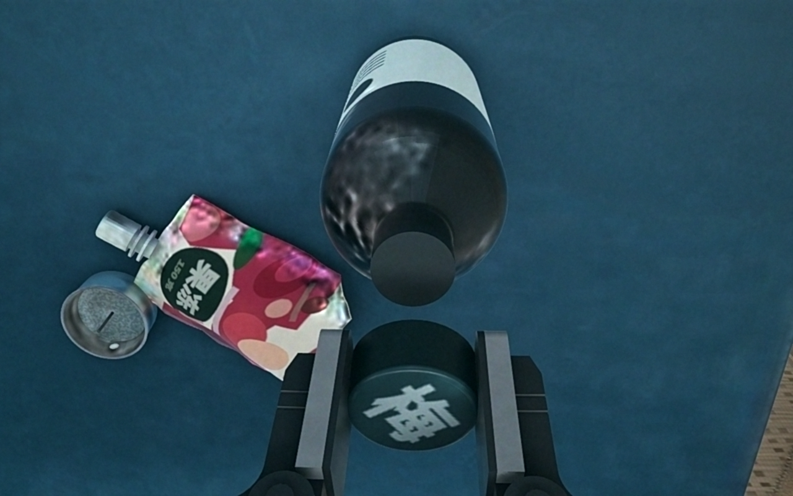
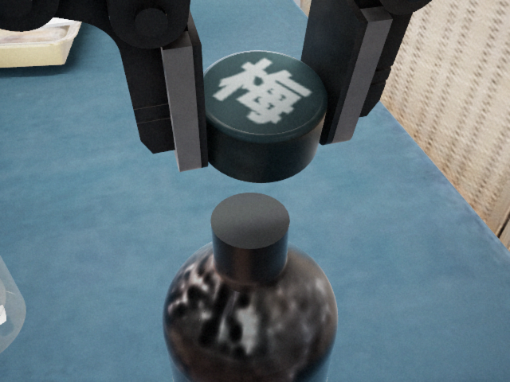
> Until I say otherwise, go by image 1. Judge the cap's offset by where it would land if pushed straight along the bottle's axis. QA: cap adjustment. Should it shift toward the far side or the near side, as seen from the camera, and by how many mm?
Near side, 6.0 mm

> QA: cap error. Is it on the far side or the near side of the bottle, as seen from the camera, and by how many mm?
Far side, 6.0 mm

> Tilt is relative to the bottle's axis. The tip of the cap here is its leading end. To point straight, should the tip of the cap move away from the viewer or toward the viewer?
away

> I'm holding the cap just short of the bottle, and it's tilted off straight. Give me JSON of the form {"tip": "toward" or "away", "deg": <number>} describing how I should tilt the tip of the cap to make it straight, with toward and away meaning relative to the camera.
{"tip": "away", "deg": 12}

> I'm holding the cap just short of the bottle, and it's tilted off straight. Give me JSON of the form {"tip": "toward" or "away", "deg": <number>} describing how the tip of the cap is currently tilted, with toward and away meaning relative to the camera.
{"tip": "toward", "deg": 12}
